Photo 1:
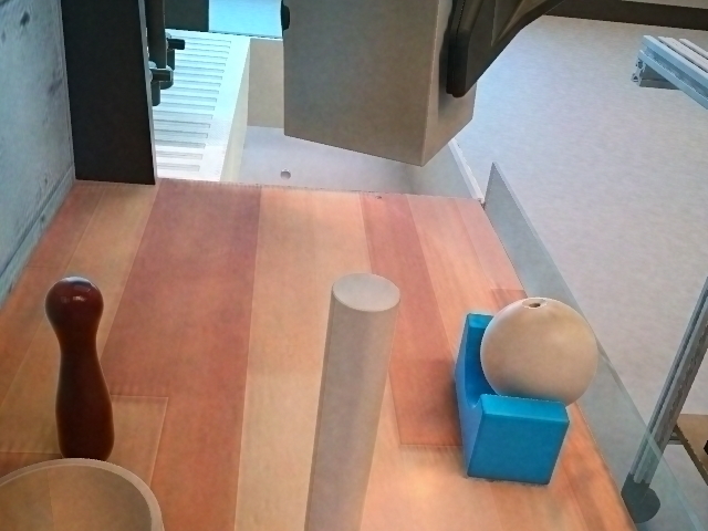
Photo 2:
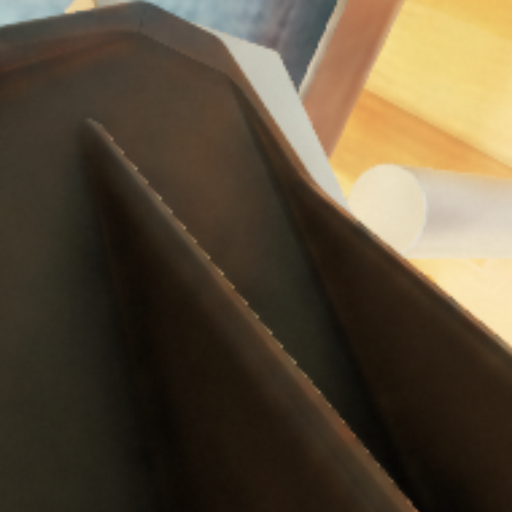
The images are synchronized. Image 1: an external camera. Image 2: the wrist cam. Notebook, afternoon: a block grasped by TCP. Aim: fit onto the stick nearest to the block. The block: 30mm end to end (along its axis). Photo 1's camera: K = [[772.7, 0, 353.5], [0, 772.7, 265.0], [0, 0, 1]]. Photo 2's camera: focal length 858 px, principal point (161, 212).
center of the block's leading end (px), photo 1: (381, 127)
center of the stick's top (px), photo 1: (366, 290)
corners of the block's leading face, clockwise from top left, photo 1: (282, 136), (346, 94), (473, 120), (424, 168)
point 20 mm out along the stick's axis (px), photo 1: (377, 207)
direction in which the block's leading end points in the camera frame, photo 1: [-0.04, 0.85, 0.52]
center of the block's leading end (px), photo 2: (239, 203)
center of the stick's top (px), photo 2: (383, 210)
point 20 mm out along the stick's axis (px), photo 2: (301, 205)
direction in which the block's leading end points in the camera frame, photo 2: [0.73, 0.10, 0.67]
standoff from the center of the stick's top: 36 mm
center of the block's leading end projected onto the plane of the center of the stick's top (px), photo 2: (399, 213)
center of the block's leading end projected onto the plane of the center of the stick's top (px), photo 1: (360, 282)
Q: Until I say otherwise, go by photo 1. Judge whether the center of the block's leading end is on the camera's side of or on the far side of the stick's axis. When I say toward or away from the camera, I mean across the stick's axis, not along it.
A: far side
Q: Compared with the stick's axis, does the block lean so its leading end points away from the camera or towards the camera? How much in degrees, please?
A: away, 1°
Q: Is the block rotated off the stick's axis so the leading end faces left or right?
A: right
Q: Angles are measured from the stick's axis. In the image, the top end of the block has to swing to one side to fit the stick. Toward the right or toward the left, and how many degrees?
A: Toward the right, 4°
